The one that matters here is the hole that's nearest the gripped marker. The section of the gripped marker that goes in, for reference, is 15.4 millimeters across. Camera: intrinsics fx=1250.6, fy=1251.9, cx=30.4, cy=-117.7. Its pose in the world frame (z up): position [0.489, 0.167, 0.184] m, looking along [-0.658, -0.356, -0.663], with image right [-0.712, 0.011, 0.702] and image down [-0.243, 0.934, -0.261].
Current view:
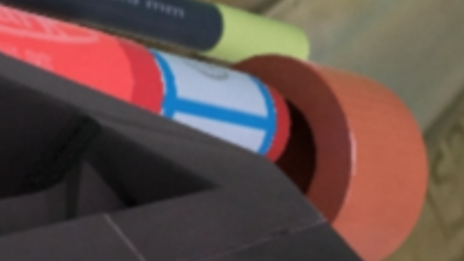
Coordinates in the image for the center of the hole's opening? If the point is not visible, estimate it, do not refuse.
(262, 156)
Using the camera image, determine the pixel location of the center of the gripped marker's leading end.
(257, 127)
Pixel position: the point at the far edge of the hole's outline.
(213, 147)
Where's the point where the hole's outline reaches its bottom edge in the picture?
(253, 220)
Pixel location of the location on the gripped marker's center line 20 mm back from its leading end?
(177, 110)
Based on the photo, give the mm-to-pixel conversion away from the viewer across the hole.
5.1
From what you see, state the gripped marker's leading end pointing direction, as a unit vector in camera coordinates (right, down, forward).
[0.71, 0.25, 0.65]
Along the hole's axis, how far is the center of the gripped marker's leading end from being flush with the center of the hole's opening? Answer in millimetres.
2.8 mm
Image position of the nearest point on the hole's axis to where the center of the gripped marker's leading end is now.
(252, 154)
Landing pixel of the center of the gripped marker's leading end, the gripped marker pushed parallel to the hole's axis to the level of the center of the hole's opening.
(267, 128)
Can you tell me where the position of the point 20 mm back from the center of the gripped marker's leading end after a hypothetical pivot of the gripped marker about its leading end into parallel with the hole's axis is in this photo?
(177, 111)
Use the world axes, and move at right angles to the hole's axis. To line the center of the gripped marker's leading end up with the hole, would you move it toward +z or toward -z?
-z
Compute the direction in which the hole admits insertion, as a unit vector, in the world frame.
[-1.00, 0.00, 0.00]
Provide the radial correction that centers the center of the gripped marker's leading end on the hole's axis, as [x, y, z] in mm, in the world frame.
[0.0, 4.3, -1.3]
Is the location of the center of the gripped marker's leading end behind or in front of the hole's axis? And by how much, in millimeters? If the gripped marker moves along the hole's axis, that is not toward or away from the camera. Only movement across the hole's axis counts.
0.1 mm in front
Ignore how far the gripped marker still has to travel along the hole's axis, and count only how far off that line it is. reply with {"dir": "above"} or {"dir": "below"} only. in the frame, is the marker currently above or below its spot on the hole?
{"dir": "above"}
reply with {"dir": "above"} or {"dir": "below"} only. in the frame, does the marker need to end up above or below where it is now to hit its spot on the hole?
{"dir": "below"}
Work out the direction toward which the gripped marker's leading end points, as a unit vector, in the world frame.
[-1.00, 0.01, 0.00]
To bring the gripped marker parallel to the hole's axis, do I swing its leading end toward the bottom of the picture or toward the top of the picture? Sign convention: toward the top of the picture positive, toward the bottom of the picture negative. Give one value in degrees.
0.7
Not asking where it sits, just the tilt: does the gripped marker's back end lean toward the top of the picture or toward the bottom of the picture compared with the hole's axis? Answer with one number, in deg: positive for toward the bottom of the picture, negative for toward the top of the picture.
-0.7
